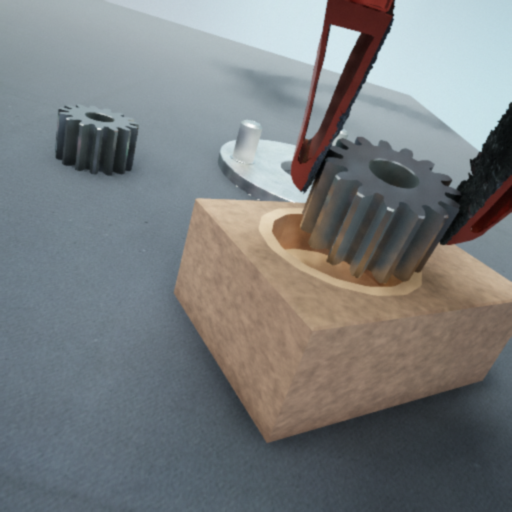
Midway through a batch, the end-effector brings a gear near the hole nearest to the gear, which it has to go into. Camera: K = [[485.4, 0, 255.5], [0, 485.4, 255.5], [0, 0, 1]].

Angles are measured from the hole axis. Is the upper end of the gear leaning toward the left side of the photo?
No
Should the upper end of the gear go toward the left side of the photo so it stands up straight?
Yes
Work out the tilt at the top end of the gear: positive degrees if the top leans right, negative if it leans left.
+3°
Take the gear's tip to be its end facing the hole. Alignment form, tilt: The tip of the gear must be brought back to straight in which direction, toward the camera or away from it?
The tip must be brought back 12° toward the camera.
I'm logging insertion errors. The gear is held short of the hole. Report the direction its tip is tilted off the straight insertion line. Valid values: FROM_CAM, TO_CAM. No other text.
FROM_CAM
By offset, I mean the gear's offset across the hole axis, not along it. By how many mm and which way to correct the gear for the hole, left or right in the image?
5.4 mm left
